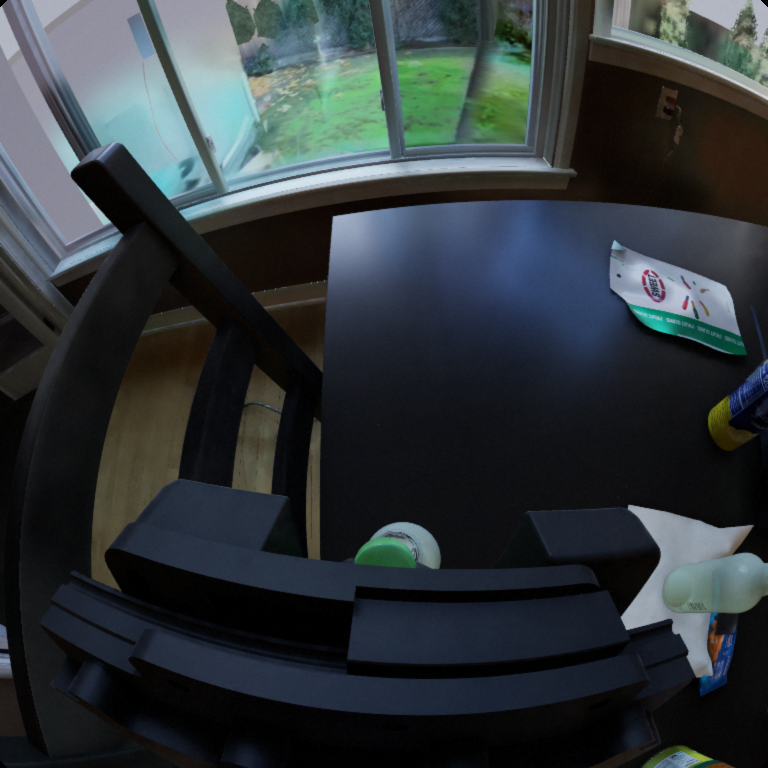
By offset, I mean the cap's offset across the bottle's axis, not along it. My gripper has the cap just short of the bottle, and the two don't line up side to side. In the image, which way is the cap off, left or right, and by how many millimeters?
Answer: Left, 2.6 mm

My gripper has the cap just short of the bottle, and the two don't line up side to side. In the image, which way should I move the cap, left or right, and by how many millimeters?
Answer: Right, 2.6 mm

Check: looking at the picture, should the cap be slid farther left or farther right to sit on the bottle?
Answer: Farther right

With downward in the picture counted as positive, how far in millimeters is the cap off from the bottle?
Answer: +6.4 mm
